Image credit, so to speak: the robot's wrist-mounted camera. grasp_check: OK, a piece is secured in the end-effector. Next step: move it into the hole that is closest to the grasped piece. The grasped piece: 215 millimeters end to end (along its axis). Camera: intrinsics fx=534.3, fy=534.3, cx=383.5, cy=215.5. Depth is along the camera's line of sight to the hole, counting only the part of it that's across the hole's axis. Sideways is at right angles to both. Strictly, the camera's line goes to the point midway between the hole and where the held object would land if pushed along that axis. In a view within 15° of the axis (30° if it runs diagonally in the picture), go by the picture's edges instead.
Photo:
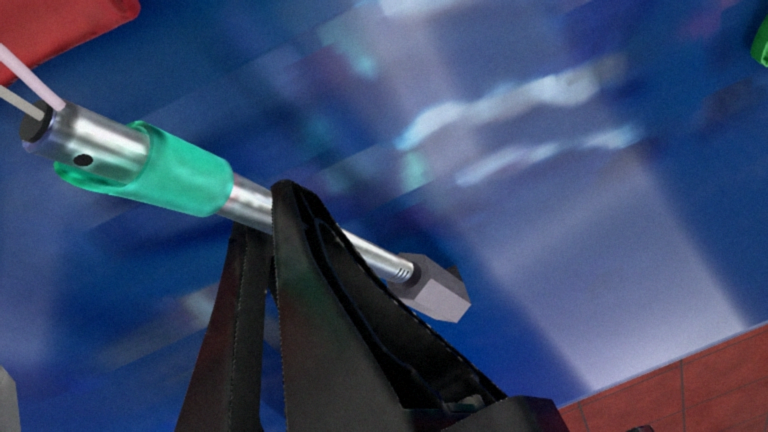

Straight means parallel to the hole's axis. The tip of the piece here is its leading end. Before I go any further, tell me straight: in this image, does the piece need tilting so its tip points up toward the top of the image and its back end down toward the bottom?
No

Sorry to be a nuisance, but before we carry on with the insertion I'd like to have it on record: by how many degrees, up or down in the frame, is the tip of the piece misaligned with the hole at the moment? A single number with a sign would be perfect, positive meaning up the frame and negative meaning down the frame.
+4.3°

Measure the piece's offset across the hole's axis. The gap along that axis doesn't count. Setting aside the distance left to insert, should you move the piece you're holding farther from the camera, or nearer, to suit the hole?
Farther
